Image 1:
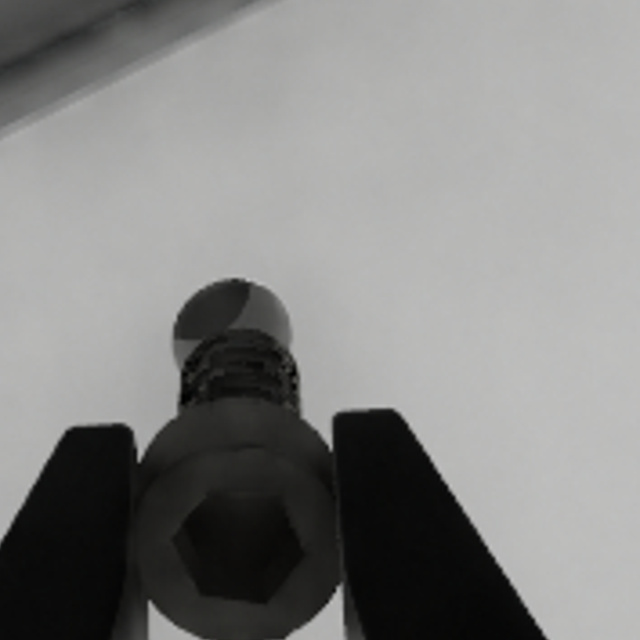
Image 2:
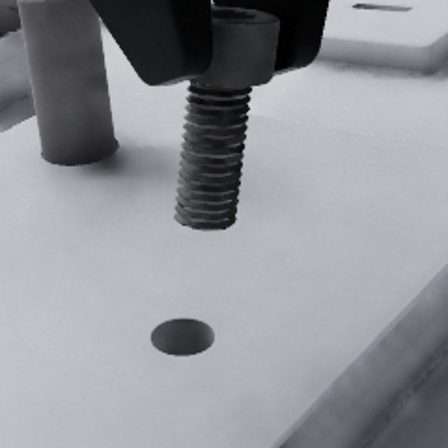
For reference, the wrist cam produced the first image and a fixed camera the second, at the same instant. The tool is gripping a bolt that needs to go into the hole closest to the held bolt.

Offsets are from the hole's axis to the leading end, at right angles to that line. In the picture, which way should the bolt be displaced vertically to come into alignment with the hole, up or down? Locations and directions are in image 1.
Down
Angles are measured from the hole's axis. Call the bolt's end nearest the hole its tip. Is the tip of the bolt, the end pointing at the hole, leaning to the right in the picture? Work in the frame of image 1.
Yes
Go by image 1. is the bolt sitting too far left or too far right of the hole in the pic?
too far left
